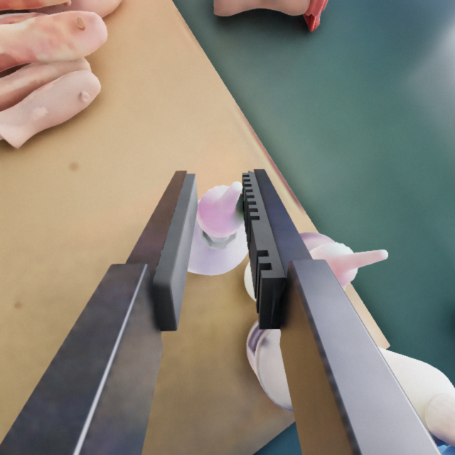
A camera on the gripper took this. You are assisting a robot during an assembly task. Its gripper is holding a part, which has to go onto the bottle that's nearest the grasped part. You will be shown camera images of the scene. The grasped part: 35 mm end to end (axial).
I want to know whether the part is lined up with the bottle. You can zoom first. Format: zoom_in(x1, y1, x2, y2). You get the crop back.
zoom_in(170, 170, 270, 270)
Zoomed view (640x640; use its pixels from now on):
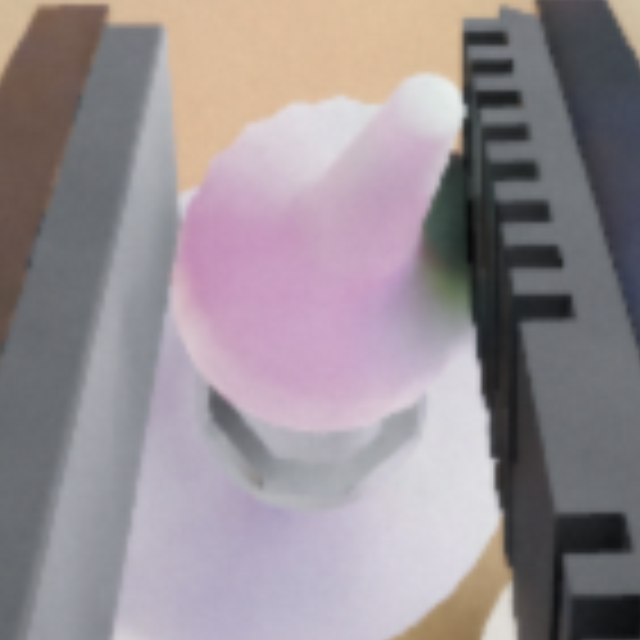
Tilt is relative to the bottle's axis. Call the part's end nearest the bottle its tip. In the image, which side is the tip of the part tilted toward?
Left
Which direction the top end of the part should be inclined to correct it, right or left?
It should be inclined to the left.
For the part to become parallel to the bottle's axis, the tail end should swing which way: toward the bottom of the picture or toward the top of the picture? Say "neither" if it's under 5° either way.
neither
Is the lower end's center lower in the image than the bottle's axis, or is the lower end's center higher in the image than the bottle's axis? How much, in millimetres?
Higher, 5 mm
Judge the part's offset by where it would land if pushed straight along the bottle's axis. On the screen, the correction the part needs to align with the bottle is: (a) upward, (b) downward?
(b) downward
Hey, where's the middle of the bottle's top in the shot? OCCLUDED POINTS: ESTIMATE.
(315, 381)
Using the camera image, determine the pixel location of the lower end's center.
(316, 288)
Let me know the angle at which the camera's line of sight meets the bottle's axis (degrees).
10°
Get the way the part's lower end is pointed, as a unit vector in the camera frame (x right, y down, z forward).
[-0.14, 0.16, 0.98]
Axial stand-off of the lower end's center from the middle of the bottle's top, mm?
Can't tell exactly from nearly end-on: roughly 0 to 12 mm. A look from the side would help.
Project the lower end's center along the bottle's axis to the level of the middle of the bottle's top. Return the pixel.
(313, 295)
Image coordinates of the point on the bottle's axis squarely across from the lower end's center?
(318, 375)
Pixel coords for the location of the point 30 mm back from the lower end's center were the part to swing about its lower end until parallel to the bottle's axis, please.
(378, 141)
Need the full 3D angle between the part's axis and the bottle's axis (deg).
2°
